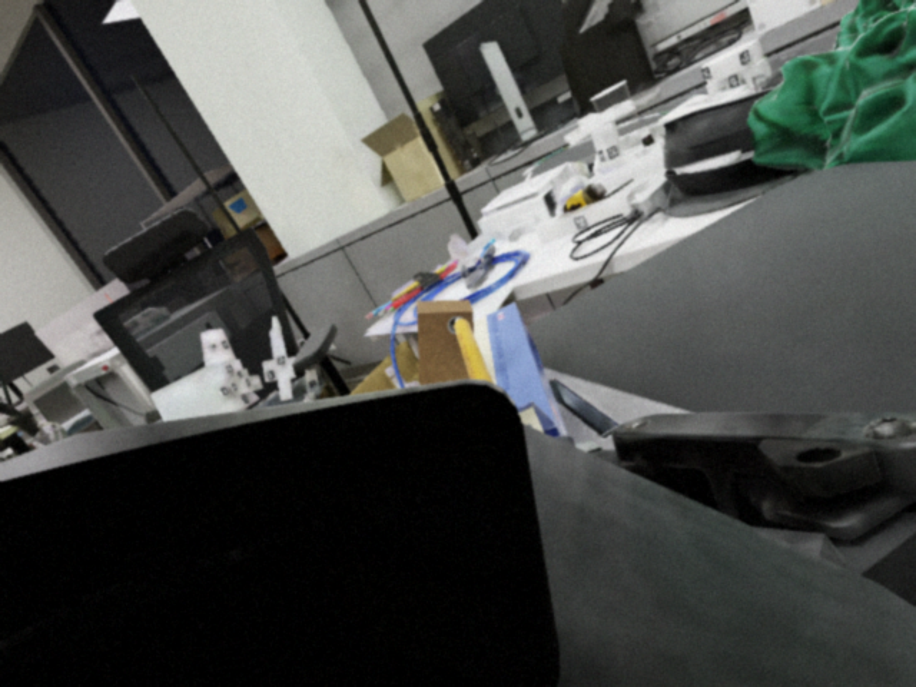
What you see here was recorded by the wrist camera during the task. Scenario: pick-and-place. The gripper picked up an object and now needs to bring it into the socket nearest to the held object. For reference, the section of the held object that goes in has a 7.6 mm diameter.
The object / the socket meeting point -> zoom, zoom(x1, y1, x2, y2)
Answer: zoom(400, 260, 550, 410)
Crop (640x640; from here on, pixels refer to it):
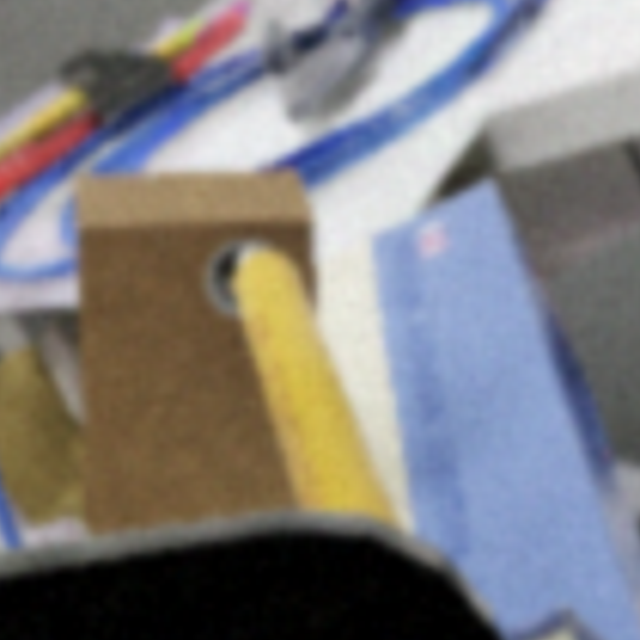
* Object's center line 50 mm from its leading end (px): (298, 373)
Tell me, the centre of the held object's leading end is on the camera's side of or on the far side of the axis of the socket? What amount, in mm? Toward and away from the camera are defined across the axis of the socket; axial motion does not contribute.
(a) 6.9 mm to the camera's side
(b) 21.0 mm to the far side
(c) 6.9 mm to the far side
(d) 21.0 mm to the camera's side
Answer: a
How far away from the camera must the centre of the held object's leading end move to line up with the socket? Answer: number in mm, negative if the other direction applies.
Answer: +6.9
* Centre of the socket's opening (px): (246, 278)
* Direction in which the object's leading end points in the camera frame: [-0.08, -0.27, 0.96]
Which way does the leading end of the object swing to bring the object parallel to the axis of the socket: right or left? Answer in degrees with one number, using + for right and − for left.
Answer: +1
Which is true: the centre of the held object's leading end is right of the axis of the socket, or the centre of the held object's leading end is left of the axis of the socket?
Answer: Right
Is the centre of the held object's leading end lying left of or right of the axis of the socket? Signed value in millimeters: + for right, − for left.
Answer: +2.1
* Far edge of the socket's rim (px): (254, 309)
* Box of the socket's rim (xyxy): [213, 246, 278, 310]
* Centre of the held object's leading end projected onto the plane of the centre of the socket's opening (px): (247, 224)
